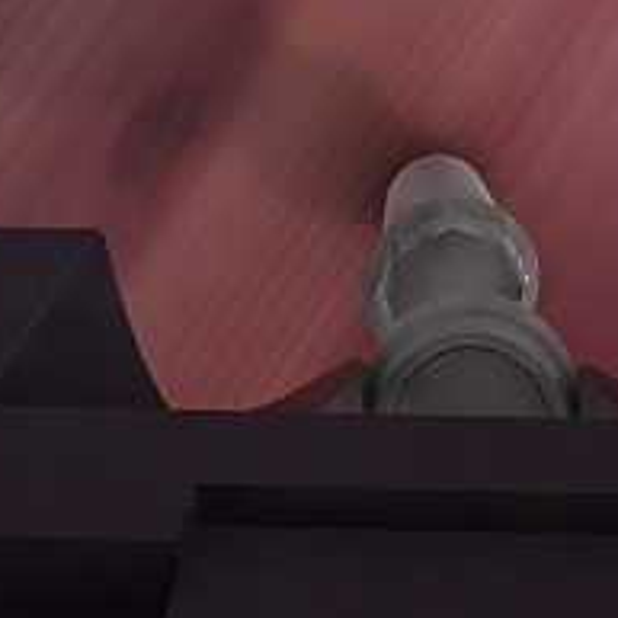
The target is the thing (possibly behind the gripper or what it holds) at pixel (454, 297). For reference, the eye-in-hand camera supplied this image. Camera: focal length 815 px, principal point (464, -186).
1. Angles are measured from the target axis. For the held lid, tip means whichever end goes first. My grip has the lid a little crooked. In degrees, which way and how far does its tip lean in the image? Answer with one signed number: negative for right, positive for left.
-7°

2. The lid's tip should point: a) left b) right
a

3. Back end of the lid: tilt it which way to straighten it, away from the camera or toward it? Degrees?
Away from the camera, 7°

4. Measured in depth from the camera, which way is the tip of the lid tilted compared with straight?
Away from the camera

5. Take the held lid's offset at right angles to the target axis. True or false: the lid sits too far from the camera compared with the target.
True

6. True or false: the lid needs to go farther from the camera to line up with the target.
False

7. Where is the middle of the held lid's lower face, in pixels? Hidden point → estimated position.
(471, 406)

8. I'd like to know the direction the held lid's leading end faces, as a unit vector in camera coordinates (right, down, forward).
[0.01, 0.08, 1.00]

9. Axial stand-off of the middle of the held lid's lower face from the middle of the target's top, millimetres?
26 mm

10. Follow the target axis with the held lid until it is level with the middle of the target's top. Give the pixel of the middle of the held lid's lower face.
(452, 308)
